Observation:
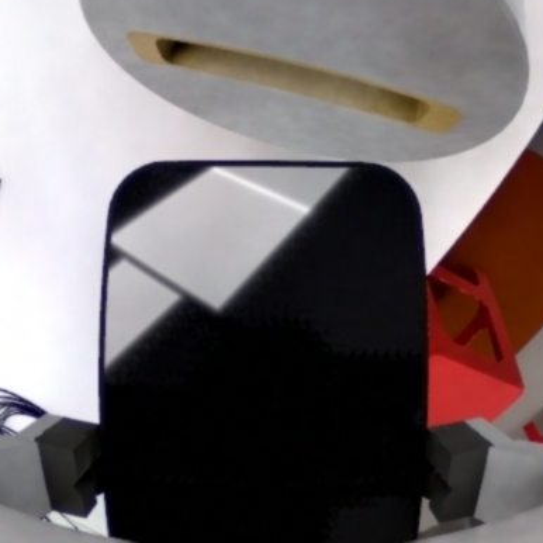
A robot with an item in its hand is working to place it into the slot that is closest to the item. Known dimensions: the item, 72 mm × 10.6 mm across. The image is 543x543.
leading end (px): (264, 164)
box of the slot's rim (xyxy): [152, 36, 434, 124]
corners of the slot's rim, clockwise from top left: (152, 36), (434, 104), (416, 124), (164, 62)
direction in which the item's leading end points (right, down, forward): [0.01, -0.96, 0.28]
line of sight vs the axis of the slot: 61.2°
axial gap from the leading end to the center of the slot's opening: 2.61 cm
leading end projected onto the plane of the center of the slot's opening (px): (292, 70)
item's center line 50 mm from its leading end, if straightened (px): (206, 373)
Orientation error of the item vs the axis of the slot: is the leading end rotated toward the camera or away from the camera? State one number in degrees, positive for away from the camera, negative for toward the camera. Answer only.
+7.2
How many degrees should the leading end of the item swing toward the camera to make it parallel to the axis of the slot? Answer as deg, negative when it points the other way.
+7.2
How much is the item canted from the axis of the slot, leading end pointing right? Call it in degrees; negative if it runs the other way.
-14.2
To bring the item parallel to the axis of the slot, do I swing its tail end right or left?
left
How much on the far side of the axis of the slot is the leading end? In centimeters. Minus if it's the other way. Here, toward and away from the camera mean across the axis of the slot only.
-0.37
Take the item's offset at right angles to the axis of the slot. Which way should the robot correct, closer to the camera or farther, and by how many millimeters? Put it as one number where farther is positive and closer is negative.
+3.7 mm
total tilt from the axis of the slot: 15.9°
